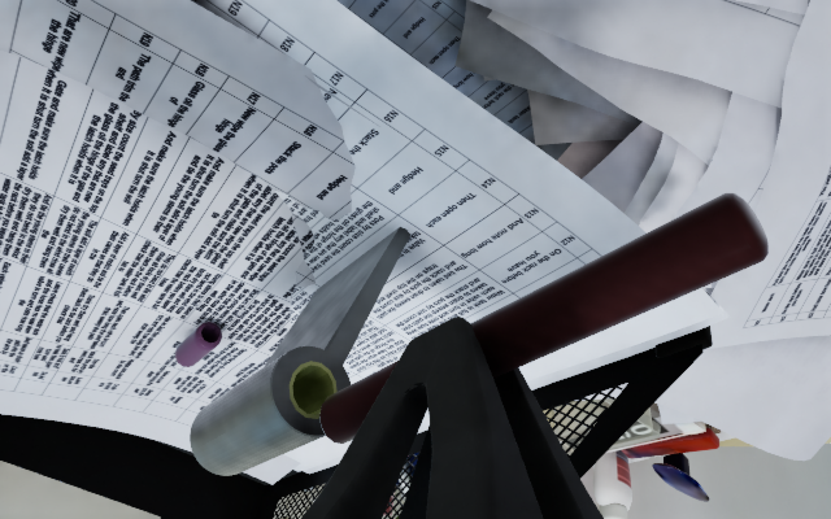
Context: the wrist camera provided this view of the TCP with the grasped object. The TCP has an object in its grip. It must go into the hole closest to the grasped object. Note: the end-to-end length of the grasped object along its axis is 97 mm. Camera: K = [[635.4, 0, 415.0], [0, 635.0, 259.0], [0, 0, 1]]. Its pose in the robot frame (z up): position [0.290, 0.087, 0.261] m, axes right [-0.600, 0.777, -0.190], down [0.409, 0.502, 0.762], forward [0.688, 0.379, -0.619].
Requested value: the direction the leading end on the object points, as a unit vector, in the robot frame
[0.99, -0.11, 0.12]
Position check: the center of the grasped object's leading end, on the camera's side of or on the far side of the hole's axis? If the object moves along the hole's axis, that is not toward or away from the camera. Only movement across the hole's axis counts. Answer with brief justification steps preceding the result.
Leading end at [334, 420], hole at [313, 389]
Gap along the axis ≈ 7.1 mm
Pushed straight in, it lands at [319, 427]
Its miss has a component of 10.9 px towards the camera
Scale that way ≈ 3.6 px/mm
Offset = 10.9 / 3.6 = 3.0 mm
=> Camera's side
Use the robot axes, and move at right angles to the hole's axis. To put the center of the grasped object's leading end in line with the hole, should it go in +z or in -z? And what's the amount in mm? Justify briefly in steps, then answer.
Move down in the image ≈ -8.7 mm, along [0.00, 0.74, 0.67]
Move away from the camera ≈ 3.0 mm, along [0.00, 0.67, -0.74]
z: -8.7 × 0.67 + 3.0 × -0.74 = -8.0 mm
=> 8.0 mm -z
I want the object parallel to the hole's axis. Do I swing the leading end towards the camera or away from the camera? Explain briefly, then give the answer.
If it were straight, the object would be seen about 33° from end-on
It's seen about 43° from end-on
Its tail end leans 43 - 33 = 10° away from the camera, so its leading end points towards the camera
=> Away
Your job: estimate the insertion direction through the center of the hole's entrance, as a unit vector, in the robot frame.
[1.00, 0.00, 0.00]
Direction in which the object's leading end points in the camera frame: [-0.70, 0.44, 0.56]
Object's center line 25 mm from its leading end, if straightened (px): [397, 391]
